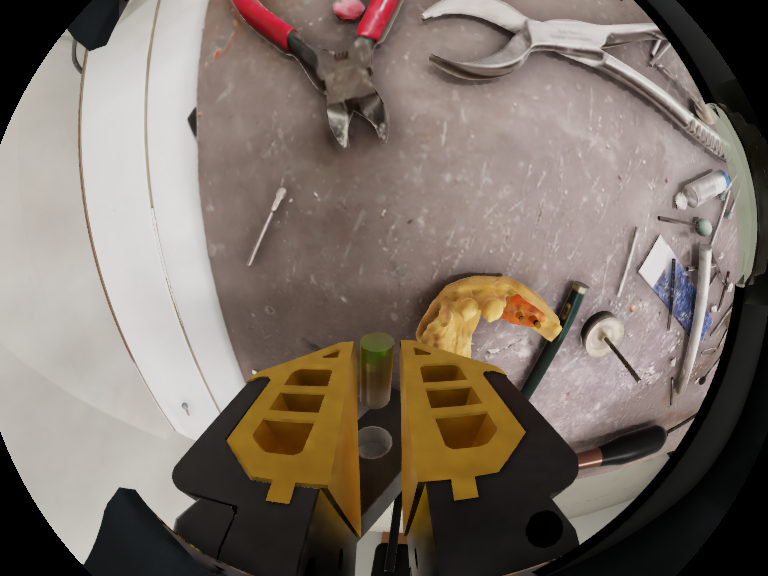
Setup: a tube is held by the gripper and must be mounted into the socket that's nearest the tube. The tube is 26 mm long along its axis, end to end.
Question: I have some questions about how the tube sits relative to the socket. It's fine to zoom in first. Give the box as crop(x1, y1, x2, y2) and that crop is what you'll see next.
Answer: crop(300, 300, 460, 460)
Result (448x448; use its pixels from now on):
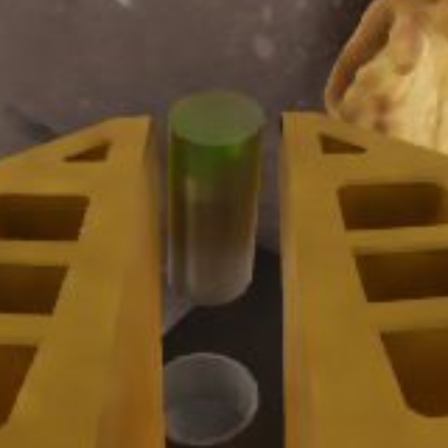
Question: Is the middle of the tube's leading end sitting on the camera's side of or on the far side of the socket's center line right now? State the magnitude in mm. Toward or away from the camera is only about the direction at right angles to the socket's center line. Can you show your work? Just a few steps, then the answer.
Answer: Leading end at [209, 275], socket at [201, 397]
Gap along the axis ≈ 23.5 mm
Pushed straight in, it lands at [206, 374]
Its miss has a component of 23.0 px away from the camera
Scale that way ≈ 5.09 px/mm
Offset = 23.0 / 5.09 = 4.5 mm
Final answer: Far side, 4.5 mm
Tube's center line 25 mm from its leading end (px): [214, 126]
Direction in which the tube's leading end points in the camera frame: [-0.04, 0.92, 0.39]
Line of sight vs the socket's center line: 35°
